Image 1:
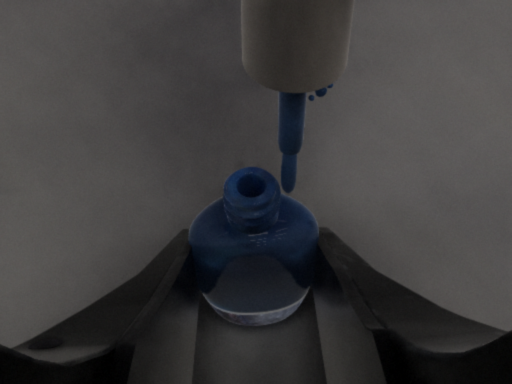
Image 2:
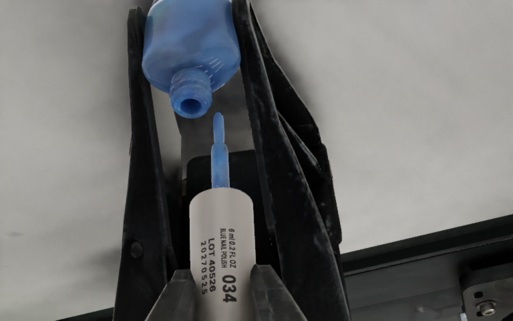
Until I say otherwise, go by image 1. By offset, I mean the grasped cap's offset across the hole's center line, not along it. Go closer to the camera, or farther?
Farther.
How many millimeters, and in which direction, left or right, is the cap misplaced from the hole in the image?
7.8 mm, right
